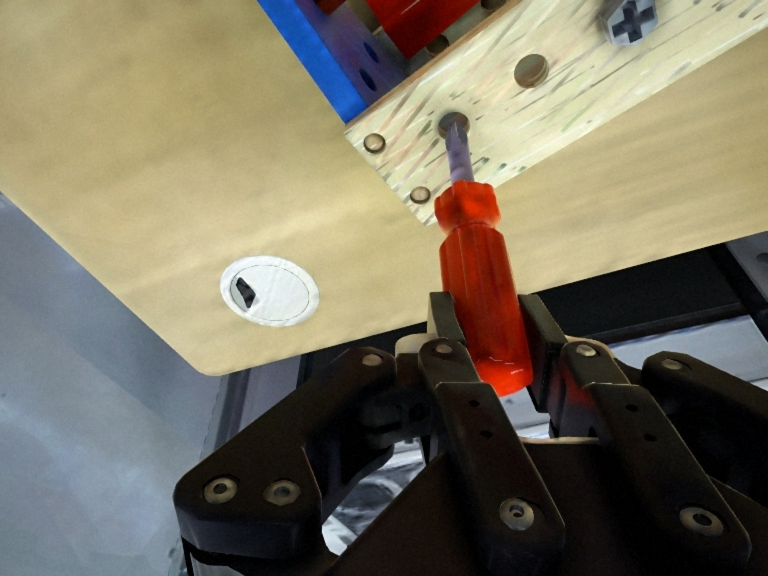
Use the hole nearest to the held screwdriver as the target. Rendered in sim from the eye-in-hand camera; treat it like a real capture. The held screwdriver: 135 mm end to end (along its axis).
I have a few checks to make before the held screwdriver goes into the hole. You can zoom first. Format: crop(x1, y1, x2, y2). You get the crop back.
crop(390, 70, 490, 170)
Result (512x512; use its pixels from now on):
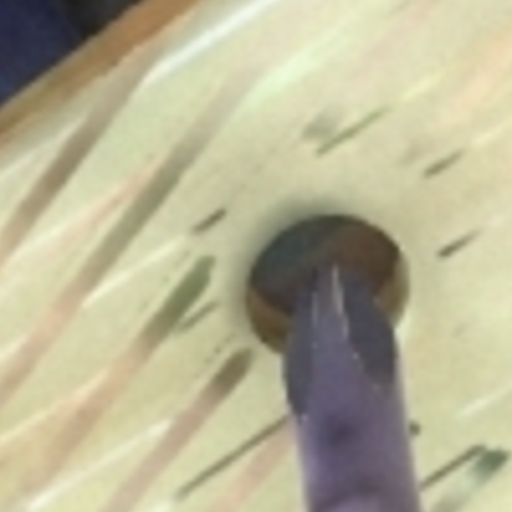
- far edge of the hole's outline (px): (341, 364)
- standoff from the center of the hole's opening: 5 mm
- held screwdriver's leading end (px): (329, 283)
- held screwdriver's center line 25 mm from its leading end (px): (354, 450)
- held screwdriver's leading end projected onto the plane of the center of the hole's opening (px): (325, 257)
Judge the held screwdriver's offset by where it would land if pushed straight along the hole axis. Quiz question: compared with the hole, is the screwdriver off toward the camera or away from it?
Toward it
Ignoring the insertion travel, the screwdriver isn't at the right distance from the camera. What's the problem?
It's too close to the camera.
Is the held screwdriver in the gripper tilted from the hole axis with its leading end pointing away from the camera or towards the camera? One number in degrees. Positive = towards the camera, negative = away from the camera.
6
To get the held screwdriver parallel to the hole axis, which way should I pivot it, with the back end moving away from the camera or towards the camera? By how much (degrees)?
towards, 6°
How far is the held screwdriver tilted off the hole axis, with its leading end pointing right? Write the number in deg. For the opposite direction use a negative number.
1
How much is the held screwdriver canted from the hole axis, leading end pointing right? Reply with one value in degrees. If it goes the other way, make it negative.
1
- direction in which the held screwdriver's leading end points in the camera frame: [0.01, -0.76, 0.65]
